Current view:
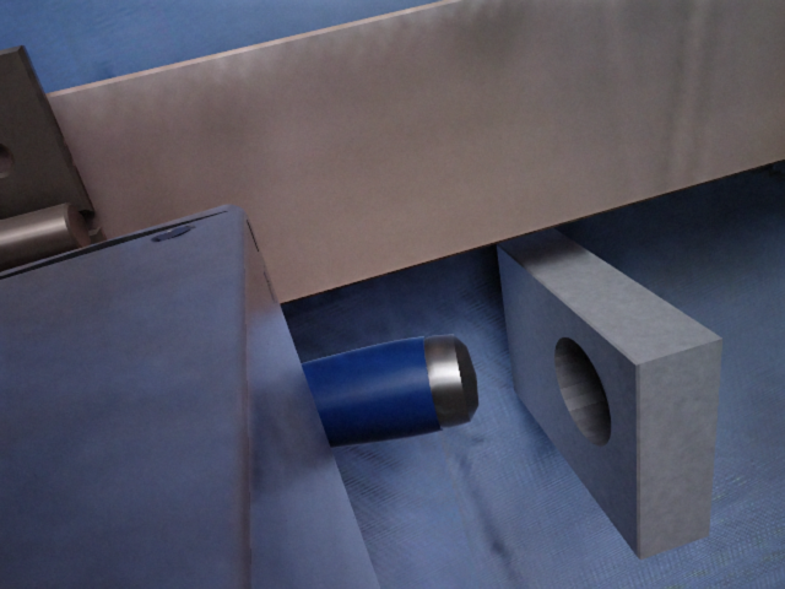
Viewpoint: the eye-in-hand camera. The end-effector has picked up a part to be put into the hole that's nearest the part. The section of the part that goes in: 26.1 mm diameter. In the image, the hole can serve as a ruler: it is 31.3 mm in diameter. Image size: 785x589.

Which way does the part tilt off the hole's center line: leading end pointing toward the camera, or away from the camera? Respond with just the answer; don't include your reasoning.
Toward
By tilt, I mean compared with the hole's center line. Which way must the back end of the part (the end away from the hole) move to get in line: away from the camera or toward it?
Toward it
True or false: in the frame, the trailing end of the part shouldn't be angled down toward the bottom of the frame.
False
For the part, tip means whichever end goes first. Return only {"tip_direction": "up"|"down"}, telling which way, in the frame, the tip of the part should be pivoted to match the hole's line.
{"tip_direction": "up"}
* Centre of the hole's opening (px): [580, 391]
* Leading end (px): [476, 374]
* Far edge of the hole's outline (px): [561, 394]
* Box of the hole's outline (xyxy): [554, 337, 611, 446]
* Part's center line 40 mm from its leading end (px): [336, 400]
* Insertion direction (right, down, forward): [0.96, -0.26, 0.12]
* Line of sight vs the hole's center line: 69°
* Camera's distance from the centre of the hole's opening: 17.7 cm
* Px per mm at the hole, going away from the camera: 1.3
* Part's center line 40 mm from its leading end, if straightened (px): [335, 416]
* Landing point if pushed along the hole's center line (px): [568, 347]
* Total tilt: 14°
